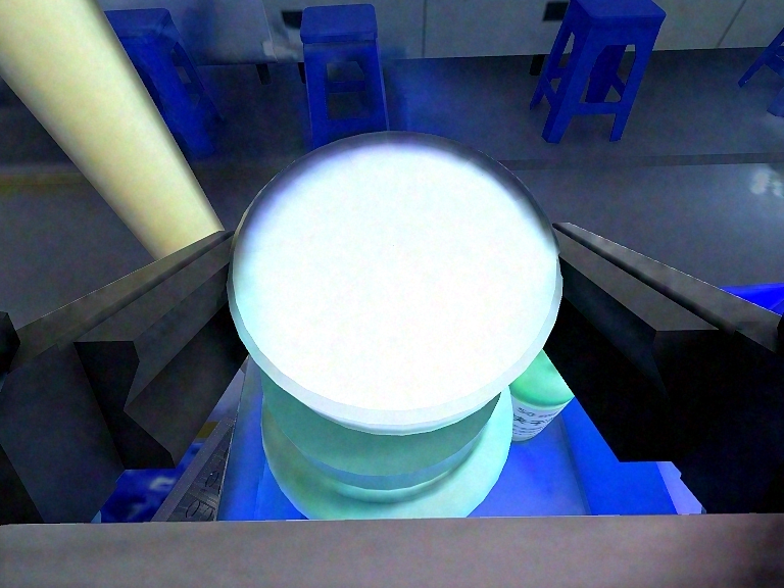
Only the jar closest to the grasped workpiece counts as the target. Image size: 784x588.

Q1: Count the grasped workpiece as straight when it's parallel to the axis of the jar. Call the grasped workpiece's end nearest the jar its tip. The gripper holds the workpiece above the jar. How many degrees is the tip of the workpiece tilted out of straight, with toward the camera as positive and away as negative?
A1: -10.5°
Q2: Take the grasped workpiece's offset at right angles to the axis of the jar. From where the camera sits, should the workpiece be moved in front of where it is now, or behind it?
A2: in front
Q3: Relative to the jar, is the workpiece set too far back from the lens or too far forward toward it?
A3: Too far back from the lens, 9 mm.
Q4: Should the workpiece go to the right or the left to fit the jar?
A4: It should go to the left.
